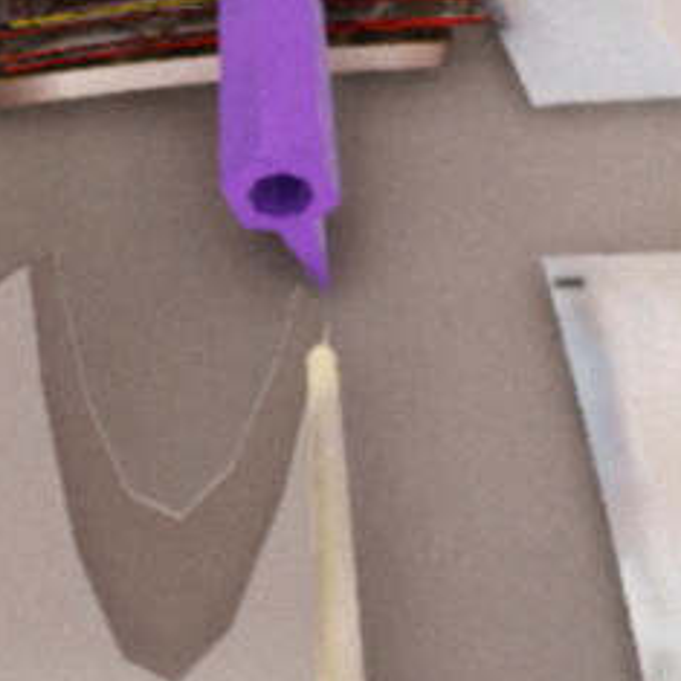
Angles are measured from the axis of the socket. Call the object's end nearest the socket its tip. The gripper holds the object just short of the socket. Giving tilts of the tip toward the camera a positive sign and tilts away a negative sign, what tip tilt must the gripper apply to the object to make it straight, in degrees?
+5.1°

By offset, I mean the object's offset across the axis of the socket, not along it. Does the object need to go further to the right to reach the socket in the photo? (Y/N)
N

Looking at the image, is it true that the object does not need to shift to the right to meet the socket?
Yes

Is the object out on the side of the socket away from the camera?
Yes
